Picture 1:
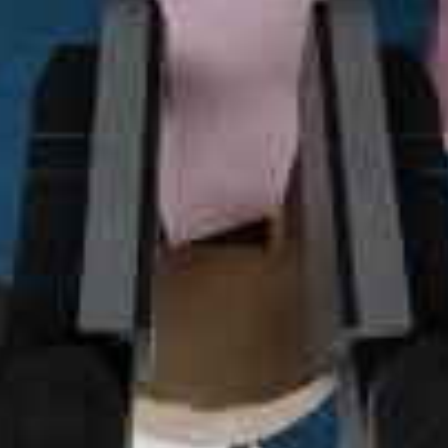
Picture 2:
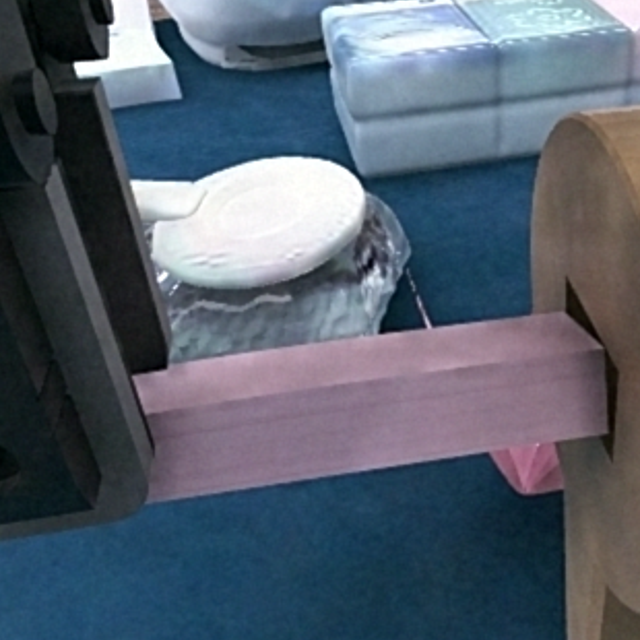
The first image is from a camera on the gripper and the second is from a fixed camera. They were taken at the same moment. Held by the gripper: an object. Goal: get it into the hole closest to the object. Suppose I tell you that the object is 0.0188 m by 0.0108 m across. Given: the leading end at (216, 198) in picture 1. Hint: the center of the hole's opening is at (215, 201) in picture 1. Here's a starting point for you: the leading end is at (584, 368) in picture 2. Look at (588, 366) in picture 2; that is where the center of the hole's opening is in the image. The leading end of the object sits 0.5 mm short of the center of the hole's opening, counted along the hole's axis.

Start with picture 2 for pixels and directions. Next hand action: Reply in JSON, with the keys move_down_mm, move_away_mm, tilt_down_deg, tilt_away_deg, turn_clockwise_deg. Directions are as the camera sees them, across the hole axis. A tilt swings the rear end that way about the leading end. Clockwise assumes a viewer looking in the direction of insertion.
{"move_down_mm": -0.2, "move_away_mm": -0.2, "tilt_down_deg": 1, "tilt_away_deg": 0, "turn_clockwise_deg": 19}
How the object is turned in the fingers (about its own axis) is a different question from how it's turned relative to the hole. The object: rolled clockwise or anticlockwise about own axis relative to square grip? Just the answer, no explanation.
anticlockwise
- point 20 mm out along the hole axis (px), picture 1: (219, 156)
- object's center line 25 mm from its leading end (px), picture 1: (222, 142)
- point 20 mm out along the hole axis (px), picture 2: (435, 389)
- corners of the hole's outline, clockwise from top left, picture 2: (566, 274), (618, 372), (612, 465), (564, 362)
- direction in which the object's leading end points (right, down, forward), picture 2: [0.98, -0.13, 0.17]
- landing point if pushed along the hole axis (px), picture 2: (588, 368)
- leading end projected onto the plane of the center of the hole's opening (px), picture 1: (216, 199)
